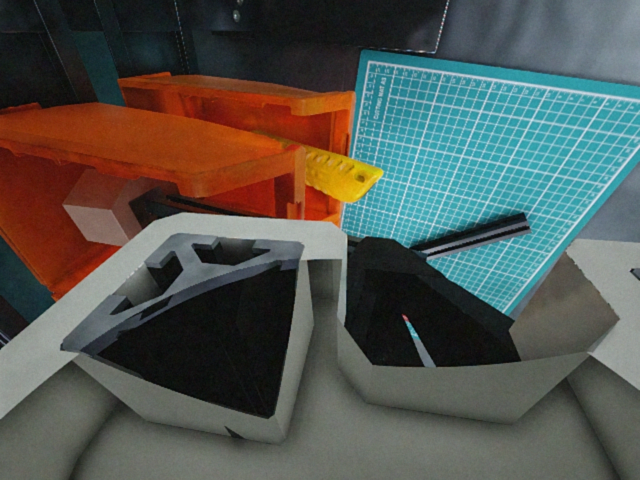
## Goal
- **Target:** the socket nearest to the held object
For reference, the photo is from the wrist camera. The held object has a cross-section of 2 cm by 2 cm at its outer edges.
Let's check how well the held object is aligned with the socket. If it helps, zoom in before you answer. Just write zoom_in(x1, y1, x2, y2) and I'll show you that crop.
zoom_in(90, 170, 190, 270)
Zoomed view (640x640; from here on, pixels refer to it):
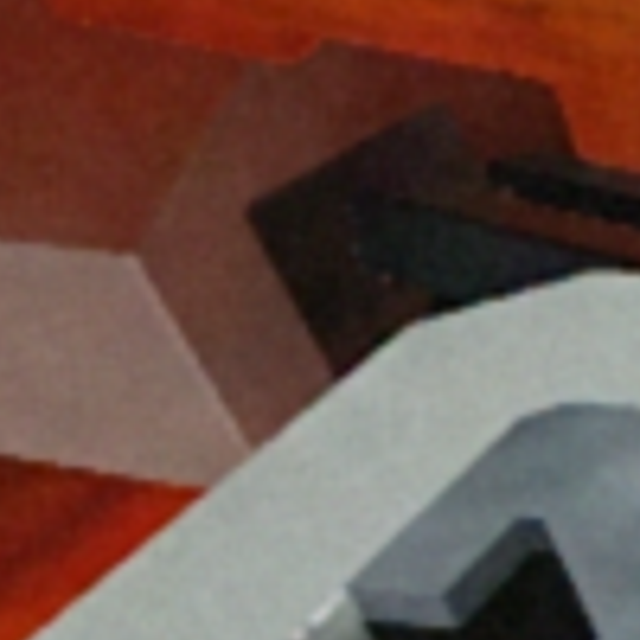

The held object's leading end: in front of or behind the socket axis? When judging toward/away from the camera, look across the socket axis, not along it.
behind

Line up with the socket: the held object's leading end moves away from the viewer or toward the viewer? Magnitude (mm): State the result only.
4 mm toward

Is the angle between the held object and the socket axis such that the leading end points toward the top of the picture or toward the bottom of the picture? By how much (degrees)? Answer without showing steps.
7° up

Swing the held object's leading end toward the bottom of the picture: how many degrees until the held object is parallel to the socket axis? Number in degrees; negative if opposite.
7

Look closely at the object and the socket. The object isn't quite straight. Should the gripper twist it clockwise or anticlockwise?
anticlockwise

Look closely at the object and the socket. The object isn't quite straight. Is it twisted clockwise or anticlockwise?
clockwise
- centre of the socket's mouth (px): [404, 259]
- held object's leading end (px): [470, 278]
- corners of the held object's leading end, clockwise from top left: [348, 188], [554, 148], [574, 355], [380, 417]
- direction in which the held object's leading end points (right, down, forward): [-0.92, -0.23, 0.33]
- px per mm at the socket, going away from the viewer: 10.4
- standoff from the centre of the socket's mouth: 3 mm
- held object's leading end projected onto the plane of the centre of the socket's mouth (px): [440, 275]
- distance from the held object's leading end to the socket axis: 4 mm
